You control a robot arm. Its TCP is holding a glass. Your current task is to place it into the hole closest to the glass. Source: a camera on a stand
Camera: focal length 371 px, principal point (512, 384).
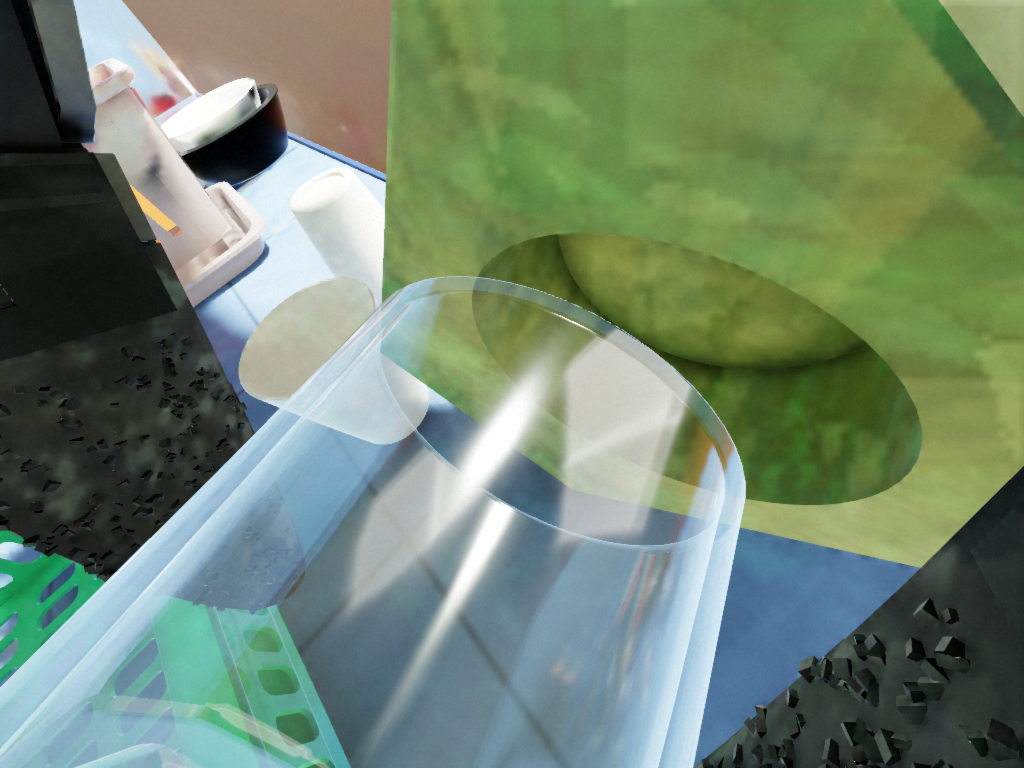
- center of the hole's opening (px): (634, 398)
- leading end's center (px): (525, 444)
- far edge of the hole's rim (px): (595, 443)
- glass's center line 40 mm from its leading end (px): (395, 671)
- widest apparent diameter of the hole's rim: 476 px
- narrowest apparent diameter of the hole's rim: 221 px
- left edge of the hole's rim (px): (472, 313)
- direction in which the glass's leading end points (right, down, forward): [0.46, -0.68, 0.57]
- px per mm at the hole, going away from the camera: 2.3
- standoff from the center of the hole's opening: 18.0 mm
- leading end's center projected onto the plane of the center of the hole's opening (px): (568, 373)
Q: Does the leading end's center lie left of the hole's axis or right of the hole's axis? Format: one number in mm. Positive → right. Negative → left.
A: -14.0
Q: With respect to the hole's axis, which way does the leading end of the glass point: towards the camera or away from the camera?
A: away
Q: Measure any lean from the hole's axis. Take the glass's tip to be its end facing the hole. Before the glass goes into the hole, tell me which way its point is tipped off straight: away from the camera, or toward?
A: Away
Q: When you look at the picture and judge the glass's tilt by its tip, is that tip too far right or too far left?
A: The tip is too far left.
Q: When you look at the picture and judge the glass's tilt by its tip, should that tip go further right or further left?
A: The tip should go further right.
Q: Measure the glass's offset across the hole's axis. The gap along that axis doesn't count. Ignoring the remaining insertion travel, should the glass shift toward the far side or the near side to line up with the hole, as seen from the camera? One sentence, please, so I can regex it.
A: It should shift toward the near side.
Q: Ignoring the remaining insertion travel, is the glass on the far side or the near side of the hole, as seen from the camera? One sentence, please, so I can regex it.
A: It is on the far side.
